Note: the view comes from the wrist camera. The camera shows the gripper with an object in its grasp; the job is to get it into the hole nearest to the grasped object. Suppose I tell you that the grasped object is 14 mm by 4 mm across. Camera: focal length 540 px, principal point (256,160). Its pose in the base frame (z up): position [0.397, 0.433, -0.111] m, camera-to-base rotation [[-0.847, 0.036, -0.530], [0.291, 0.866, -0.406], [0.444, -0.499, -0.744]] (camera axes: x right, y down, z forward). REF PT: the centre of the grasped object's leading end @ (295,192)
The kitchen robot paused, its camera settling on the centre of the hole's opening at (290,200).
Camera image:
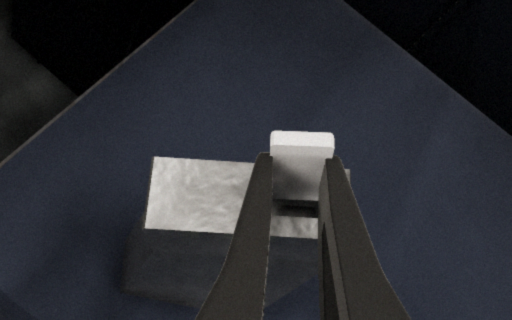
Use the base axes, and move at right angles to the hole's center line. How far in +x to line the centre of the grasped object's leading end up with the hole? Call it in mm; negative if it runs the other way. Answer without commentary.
1.2
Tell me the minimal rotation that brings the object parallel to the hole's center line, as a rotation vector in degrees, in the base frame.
[-5, -2, 3]
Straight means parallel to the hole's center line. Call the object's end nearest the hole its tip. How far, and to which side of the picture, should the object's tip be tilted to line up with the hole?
5° to the left
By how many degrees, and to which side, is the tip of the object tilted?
5° to the right
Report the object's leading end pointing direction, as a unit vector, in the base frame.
[-0.45, 0.06, -0.89]
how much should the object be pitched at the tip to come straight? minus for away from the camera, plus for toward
-4°
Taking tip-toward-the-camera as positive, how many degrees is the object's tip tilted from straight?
4 degrees
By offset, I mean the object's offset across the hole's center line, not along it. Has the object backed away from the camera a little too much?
Yes
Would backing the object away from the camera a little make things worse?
Yes
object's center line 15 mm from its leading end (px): (298,166)
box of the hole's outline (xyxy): [254, 182, 325, 218]
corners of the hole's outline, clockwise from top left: (256,182), (325,187), (325,218), (254,214)
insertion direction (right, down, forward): [-0.05, 0.40, 0.92]
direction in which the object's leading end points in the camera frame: [0.00, 0.48, 0.88]
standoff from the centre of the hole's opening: 2.1 mm
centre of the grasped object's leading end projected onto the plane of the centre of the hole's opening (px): (294,195)
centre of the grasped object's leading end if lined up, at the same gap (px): (291,198)
